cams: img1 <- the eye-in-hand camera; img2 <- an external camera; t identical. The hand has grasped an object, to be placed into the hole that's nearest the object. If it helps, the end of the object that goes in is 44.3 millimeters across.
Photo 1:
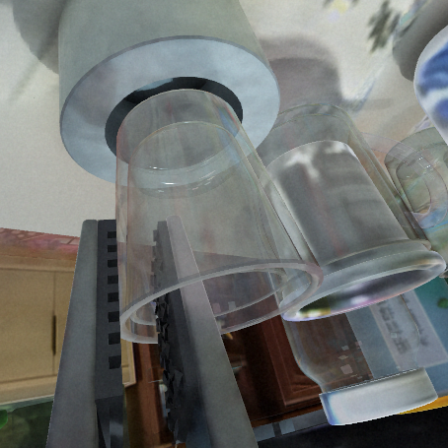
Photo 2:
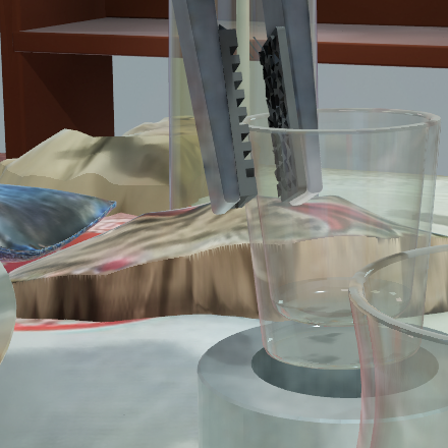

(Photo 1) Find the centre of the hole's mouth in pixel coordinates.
[176, 130]

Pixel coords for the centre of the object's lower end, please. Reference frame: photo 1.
[177, 133]

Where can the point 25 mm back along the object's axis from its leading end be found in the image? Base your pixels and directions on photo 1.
[194, 199]

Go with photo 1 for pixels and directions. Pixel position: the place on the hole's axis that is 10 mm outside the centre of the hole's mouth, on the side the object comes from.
[181, 154]

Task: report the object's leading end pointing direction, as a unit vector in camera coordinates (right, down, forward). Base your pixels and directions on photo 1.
[-0.22, -0.78, 0.59]

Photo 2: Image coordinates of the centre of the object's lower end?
[341, 347]

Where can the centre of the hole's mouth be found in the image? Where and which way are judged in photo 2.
[344, 362]

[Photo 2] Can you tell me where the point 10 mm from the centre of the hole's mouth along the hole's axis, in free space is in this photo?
[345, 322]

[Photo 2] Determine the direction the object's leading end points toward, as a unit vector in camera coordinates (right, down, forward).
[0.02, 0.99, 0.15]

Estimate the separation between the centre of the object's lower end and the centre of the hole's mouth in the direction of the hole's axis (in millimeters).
3.1

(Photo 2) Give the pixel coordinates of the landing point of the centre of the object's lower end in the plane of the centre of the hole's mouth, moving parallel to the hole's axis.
[341, 360]

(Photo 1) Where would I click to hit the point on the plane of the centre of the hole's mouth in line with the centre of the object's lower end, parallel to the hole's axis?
[176, 126]

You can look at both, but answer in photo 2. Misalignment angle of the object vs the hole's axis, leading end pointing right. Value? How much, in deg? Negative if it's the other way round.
1

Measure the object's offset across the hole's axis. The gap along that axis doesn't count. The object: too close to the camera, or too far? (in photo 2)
Too far

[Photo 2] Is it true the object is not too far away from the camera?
No

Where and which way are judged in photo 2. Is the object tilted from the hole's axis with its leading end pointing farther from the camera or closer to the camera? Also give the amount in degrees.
3 deg closer

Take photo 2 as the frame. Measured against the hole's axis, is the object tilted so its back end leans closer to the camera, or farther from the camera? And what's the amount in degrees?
3 deg farther

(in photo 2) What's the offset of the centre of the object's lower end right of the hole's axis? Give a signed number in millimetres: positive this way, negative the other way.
-0.7
